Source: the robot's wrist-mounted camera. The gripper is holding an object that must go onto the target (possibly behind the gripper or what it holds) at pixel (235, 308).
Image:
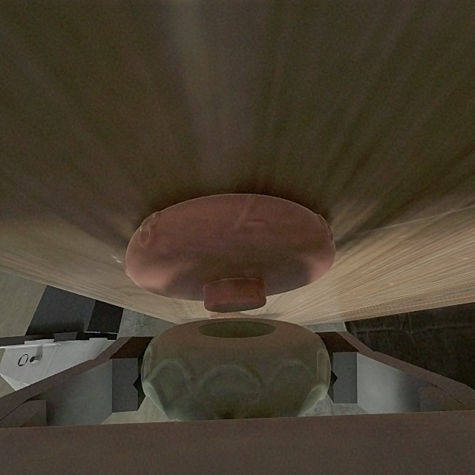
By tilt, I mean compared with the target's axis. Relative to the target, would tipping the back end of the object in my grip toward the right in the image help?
Yes

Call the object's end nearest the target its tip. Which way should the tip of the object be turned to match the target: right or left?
Left

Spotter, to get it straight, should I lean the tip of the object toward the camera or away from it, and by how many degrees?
Away from the camera, 13°

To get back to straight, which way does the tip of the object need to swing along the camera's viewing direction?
Away from the camera
